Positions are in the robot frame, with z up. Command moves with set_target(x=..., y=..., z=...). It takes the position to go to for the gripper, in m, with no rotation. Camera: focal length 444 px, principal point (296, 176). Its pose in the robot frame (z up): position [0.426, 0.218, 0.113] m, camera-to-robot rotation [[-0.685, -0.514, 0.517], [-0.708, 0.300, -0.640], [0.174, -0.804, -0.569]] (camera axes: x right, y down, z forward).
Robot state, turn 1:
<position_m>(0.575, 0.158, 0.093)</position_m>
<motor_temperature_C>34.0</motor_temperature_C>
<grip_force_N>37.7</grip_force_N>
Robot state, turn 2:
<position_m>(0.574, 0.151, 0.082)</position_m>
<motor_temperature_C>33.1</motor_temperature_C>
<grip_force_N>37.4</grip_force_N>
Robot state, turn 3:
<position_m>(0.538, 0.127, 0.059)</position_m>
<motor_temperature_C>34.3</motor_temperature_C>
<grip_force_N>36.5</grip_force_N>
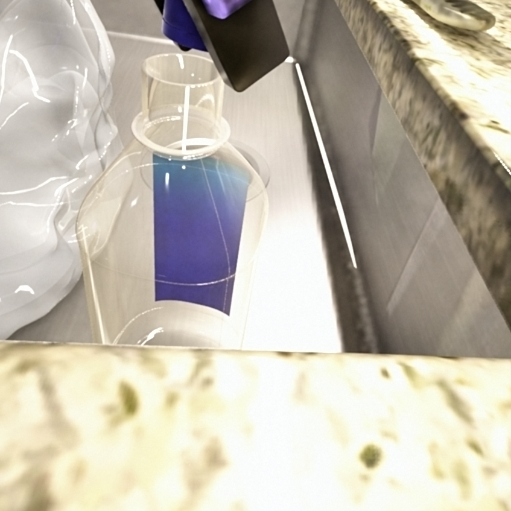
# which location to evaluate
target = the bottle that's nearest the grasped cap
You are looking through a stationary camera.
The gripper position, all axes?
(0.538, 0.127, 0.059)
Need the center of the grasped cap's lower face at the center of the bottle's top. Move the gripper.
set_target(x=0.537, y=0.137, z=0.051)
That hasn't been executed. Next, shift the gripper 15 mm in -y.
set_target(x=0.538, y=0.112, z=0.059)
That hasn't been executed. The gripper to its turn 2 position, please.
set_target(x=0.574, y=0.151, z=0.082)
